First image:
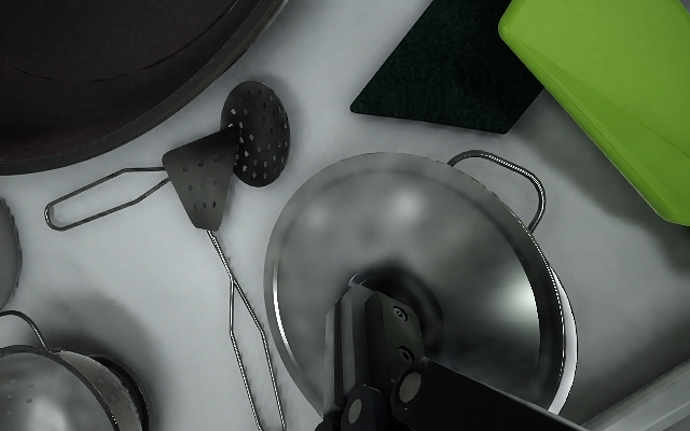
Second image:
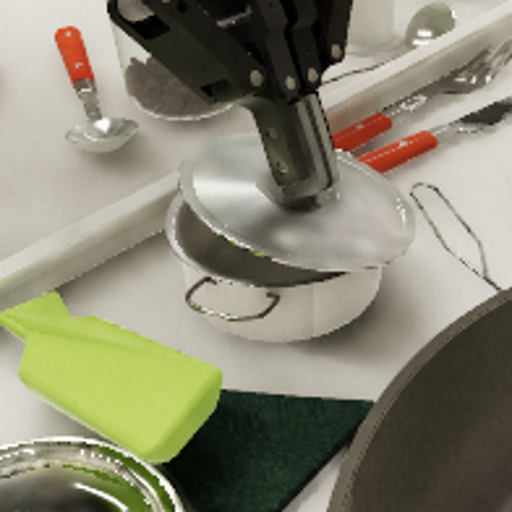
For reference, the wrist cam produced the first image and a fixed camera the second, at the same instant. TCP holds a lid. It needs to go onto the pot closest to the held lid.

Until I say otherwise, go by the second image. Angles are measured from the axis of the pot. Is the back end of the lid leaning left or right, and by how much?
Right, 17°

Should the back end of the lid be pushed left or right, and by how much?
Left, 17°

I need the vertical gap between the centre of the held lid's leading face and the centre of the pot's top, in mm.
17.9

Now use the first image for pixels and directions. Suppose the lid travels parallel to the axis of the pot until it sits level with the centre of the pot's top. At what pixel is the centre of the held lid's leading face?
(399, 296)

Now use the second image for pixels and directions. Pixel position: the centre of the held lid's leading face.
(297, 198)

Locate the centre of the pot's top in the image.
(280, 214)

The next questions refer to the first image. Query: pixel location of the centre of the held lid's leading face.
(390, 313)

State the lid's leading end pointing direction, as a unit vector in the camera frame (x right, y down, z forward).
[0.52, -0.16, 0.84]

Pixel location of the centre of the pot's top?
(421, 341)

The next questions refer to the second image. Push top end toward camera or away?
toward

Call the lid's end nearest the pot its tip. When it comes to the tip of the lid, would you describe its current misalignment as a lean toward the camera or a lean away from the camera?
Toward

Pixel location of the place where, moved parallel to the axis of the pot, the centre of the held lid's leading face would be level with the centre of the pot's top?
(299, 234)

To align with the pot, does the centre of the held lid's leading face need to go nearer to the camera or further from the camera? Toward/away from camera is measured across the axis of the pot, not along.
further

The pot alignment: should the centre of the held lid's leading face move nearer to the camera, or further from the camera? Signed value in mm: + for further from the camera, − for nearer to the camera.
15.5

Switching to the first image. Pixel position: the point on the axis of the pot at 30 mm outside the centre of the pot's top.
(411, 381)
